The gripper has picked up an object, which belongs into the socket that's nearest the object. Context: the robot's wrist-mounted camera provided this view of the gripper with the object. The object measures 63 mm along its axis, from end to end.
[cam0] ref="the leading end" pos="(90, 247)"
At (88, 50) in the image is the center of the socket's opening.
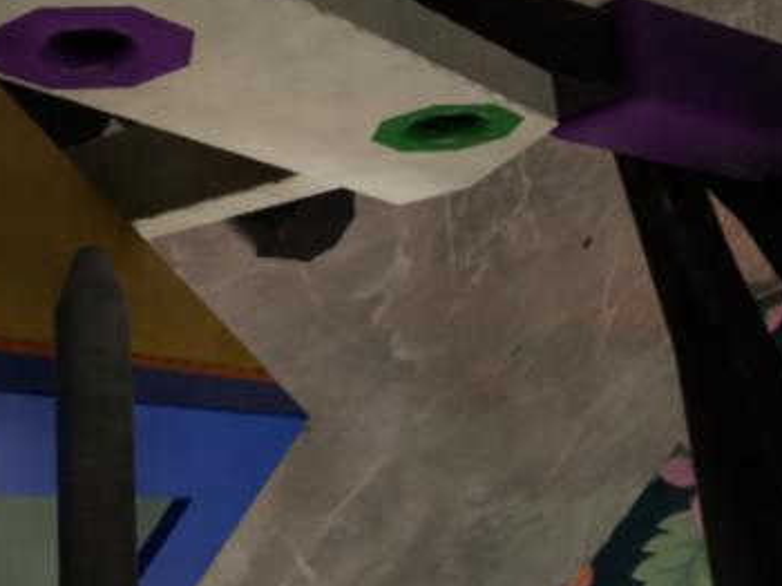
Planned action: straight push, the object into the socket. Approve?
No. Swing the object's back end 8° to the near side, pivoting on its leading end. Move the object 1.8 mm to the near side. Then guide it straight in.
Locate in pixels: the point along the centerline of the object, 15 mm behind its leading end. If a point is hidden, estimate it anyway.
(95, 442)
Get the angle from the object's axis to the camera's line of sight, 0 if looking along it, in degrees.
84
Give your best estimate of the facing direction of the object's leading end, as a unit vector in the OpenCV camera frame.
[-0.03, -0.98, 0.17]
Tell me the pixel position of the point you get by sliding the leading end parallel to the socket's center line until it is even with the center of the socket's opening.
(87, 59)
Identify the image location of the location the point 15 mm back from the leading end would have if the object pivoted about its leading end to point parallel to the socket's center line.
(94, 441)
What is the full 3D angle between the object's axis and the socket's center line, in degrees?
8
